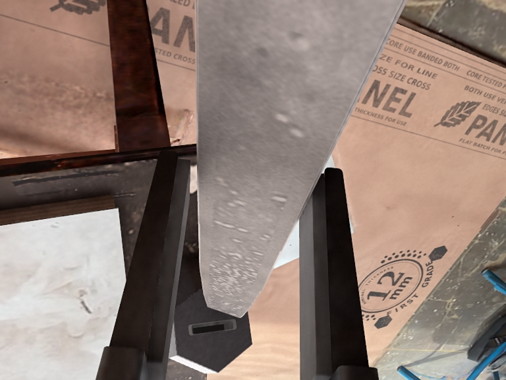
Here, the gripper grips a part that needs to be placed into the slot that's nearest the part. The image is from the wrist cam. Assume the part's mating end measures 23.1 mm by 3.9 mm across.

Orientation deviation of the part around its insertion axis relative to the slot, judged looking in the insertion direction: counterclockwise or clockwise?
clockwise

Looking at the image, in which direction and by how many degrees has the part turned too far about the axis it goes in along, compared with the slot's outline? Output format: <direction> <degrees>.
clockwise 27

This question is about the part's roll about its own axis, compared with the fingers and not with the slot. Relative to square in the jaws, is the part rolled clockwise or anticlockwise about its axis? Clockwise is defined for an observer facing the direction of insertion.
Clockwise

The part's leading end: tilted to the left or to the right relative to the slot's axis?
Right

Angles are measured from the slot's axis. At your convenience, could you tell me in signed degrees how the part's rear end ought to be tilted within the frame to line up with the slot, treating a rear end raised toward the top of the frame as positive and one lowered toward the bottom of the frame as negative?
-4°

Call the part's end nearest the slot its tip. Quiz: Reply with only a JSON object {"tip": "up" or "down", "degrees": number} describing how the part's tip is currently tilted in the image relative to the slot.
{"tip": "down", "degrees": 4}

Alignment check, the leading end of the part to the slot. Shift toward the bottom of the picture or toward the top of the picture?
Down

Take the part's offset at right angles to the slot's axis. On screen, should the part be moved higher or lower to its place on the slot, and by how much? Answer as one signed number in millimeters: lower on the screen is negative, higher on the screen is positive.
-6 mm
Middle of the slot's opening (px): (212, 327)
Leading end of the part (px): (224, 309)
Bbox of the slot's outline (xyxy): [191, 319, 233, 334]
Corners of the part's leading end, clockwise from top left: (208, 301), (243, 313), (241, 318), (206, 306)
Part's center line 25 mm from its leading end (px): (226, 300)
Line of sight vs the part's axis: 10°
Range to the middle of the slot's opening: 33.3 cm
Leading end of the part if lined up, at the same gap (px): (222, 322)
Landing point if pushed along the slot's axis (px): (214, 315)
